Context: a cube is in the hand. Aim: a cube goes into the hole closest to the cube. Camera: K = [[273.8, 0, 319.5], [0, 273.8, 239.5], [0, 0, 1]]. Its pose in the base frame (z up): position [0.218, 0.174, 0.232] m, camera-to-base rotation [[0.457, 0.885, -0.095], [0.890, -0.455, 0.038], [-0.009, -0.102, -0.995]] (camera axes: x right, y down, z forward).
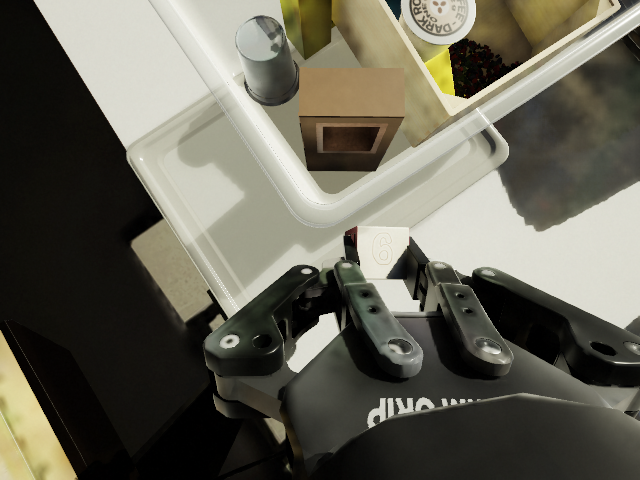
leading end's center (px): (374, 229)
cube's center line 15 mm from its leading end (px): (374, 254)
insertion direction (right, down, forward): [0.02, -0.99, 0.10]
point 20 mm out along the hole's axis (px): (348, 169)
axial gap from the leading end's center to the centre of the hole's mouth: 0.059 m
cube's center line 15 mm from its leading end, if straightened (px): (374, 254)
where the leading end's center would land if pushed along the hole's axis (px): (374, 137)
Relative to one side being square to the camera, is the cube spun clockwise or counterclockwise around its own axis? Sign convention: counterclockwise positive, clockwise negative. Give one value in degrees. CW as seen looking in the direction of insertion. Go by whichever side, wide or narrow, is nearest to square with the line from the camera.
-19
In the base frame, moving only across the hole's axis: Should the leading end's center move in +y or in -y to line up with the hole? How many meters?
0.014 m -y
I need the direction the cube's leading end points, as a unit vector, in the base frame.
[-0.88, 0.47, 0.01]
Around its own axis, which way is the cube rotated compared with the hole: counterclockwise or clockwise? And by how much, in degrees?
9 degrees clockwise
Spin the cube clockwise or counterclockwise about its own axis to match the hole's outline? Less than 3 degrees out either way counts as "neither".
counterclockwise
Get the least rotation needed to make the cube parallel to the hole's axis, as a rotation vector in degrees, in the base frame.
[0, -1, 0]
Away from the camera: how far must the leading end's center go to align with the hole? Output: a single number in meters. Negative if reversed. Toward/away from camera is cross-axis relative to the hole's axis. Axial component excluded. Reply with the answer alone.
0.002
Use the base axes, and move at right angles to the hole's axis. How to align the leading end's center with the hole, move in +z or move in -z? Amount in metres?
0.004 m -z
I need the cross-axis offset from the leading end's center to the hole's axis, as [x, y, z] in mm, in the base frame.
[-7.4, -13.8, -3.8]
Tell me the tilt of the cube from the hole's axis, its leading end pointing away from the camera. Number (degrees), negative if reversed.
-1
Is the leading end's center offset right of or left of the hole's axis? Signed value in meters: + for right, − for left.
0.016
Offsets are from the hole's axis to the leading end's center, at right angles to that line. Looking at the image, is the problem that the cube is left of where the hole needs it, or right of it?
It's right of it.
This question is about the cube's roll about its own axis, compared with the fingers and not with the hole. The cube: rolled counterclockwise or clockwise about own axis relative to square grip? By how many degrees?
9 degrees clockwise
